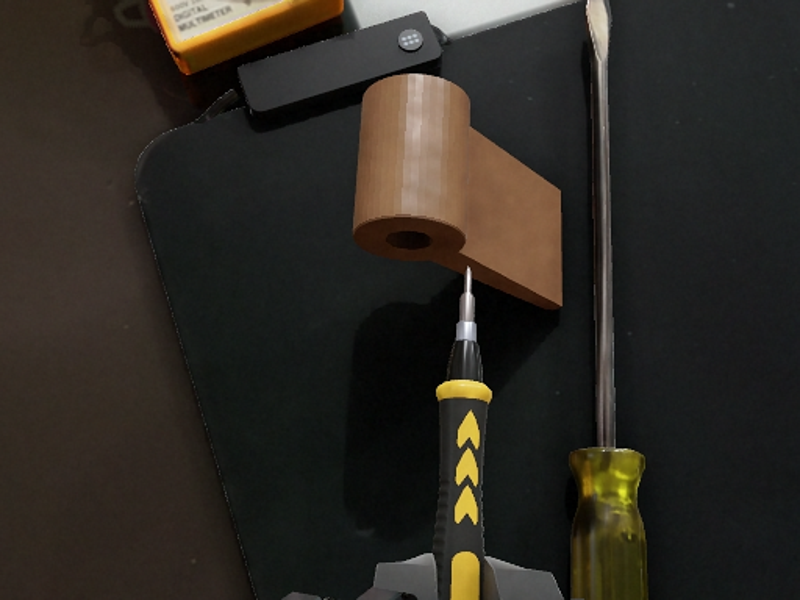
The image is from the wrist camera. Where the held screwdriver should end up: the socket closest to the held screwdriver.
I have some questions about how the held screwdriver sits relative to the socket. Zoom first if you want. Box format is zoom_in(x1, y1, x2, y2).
zoom_in(330, 160, 570, 400)
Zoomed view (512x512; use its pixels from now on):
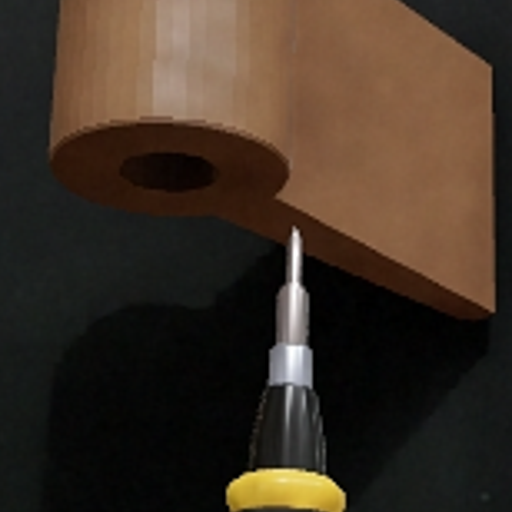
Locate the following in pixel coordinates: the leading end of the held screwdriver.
[295, 228]
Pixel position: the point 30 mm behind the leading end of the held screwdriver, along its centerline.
[287, 452]
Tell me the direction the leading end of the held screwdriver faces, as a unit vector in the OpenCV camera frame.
[0.06, -0.95, 0.31]
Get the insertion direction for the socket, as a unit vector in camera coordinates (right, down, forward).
[0.05, -0.94, 0.32]
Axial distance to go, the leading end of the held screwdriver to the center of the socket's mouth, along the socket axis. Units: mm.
10.1 mm
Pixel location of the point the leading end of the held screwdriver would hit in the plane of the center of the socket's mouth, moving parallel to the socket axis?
[297, 157]
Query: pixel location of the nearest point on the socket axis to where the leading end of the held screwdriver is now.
[165, 241]
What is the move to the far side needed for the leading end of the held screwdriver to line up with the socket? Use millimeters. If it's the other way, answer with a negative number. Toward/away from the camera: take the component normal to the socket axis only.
+6.7
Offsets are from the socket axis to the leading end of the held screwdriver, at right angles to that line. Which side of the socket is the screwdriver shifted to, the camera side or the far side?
The camera side, 6.7 mm.
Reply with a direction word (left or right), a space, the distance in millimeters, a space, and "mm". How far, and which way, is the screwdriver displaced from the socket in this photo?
right 17.1 mm
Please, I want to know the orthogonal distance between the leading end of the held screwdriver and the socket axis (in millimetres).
18.4 mm
